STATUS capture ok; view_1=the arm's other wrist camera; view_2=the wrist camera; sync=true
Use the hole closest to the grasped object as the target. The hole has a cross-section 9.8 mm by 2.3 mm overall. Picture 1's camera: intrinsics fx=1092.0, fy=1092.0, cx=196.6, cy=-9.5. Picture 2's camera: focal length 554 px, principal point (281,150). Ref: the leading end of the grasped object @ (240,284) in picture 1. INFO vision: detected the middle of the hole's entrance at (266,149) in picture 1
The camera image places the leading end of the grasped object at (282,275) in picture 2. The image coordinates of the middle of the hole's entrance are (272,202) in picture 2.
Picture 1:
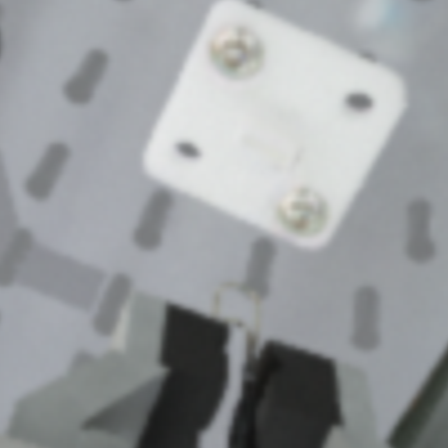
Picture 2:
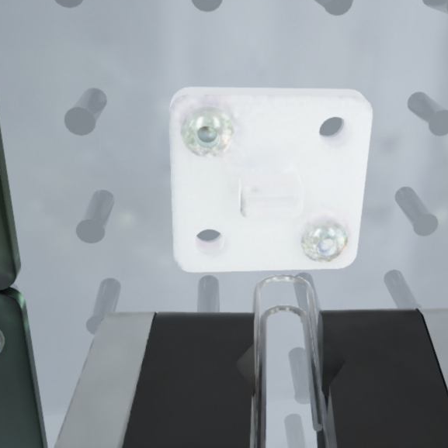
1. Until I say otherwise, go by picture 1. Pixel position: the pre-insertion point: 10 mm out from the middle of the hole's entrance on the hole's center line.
(260,177)

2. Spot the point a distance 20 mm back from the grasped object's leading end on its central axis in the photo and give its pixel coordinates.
(228,383)

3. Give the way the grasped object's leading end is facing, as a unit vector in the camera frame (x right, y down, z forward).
[0.12, -0.48, 0.87]

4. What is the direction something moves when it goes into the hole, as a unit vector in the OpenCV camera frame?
[0.18, -0.35, 0.92]

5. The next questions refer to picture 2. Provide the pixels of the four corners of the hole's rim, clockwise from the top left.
(247,197), (297,196), (296,206), (247,207)

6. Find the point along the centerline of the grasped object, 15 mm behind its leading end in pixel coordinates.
(285,342)

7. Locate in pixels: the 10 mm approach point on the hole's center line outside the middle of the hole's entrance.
(277,227)

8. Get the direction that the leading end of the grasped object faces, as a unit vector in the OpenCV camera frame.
[-0.02, -0.27, 0.96]

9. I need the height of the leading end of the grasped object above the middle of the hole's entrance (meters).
0.0330

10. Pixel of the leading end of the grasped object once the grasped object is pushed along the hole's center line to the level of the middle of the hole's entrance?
(262,175)

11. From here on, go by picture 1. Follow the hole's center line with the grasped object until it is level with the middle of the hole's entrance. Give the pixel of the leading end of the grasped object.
(265,178)

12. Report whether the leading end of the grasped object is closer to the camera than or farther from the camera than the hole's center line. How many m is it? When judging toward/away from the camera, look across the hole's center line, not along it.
0.0061 m farther

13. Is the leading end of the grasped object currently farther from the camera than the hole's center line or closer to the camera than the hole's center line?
Farther

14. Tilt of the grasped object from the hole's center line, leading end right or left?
Left

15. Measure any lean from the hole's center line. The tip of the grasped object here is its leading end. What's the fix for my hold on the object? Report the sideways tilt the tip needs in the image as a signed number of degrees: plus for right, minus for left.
4°

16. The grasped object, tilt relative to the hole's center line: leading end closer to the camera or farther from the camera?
Closer

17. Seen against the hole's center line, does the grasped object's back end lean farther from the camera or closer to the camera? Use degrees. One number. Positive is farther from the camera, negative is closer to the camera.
7

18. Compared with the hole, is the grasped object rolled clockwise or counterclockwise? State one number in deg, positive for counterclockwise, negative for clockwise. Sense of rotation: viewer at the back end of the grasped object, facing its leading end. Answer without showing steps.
2

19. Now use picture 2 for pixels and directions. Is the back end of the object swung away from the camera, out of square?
No

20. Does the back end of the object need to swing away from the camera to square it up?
Yes
